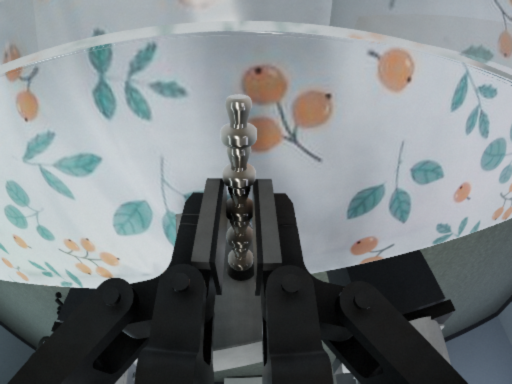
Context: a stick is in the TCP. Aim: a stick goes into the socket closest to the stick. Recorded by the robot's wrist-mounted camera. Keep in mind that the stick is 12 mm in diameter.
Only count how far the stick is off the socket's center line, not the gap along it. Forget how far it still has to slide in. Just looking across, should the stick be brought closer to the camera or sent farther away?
closer
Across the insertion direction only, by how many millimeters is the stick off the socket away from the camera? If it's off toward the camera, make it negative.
+1.5 mm
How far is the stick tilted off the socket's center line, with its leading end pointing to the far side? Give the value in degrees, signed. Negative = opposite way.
1
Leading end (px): (240, 262)
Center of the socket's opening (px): (241, 268)
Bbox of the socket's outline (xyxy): [226, 257, 256, 280]
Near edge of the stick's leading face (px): (241, 272)
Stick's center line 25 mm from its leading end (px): (239, 225)
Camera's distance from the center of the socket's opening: 12.6 cm
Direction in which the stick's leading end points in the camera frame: [-0.03, 0.81, 0.59]
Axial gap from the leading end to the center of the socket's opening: 3.1 mm
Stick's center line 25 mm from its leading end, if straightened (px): (239, 225)
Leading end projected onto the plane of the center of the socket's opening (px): (241, 266)
